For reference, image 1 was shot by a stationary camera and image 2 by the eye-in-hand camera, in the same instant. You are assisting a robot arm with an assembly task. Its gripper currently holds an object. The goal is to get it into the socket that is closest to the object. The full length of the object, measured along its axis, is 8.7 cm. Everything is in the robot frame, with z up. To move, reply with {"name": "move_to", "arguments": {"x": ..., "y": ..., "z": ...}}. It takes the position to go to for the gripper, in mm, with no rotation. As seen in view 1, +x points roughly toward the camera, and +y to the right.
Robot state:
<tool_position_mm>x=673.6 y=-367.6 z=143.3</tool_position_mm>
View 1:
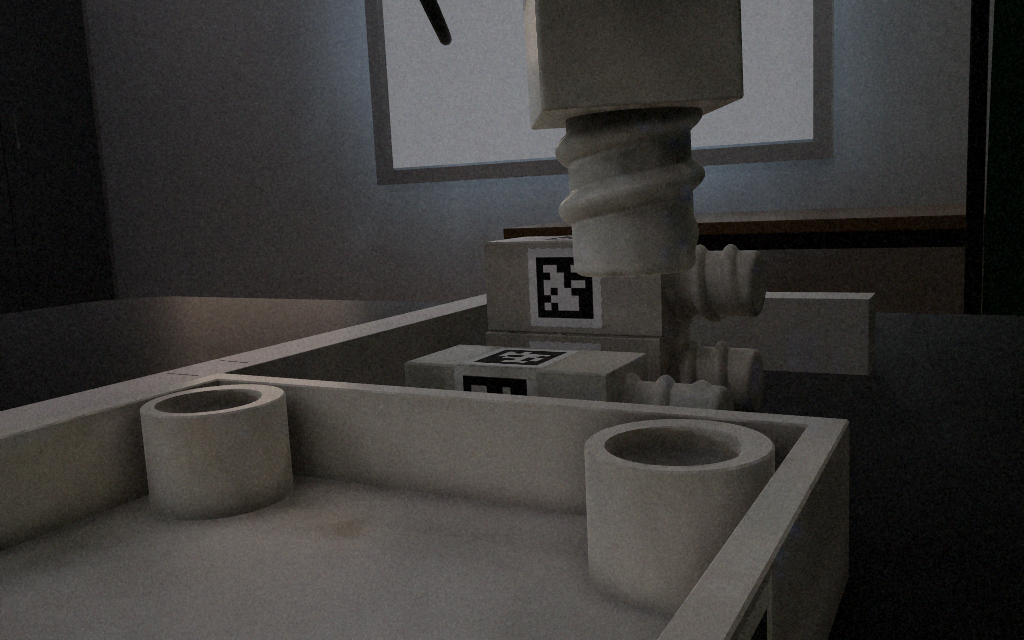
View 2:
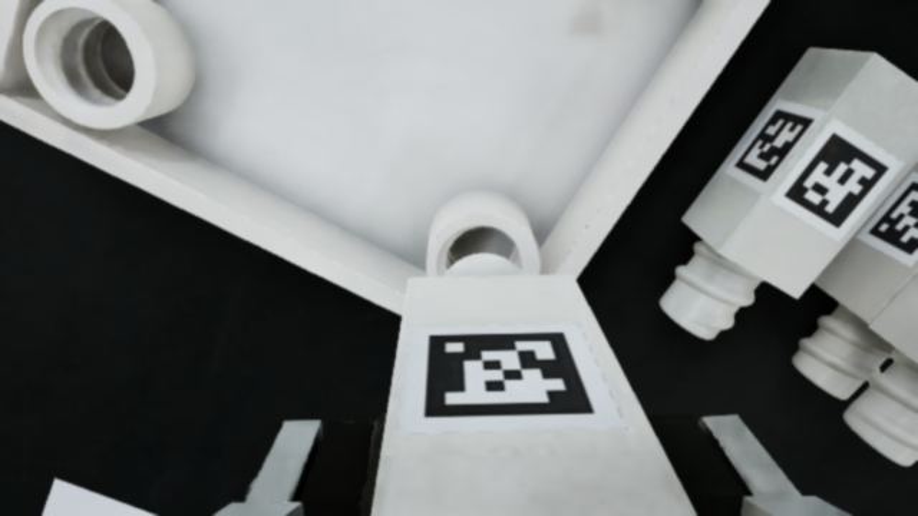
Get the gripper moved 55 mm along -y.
{"name": "move_to", "arguments": {"x": 673.6, "y": -422.6, "z": 143.3}}
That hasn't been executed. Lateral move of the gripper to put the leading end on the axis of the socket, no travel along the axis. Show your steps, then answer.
Now at x=673.6 y=-367.6 z=143.3
Move by x=-0.8 y=5.9 z=0.0
x: 673.6 - 0.8 = 672.8
y: -367.6 + 5.9 = -361.7
z: 143.3 + 0.0 = 143.3
=> {"name": "move_to", "arguments": {"x": 672.8, "y": -361.7, "z": 143.3}}
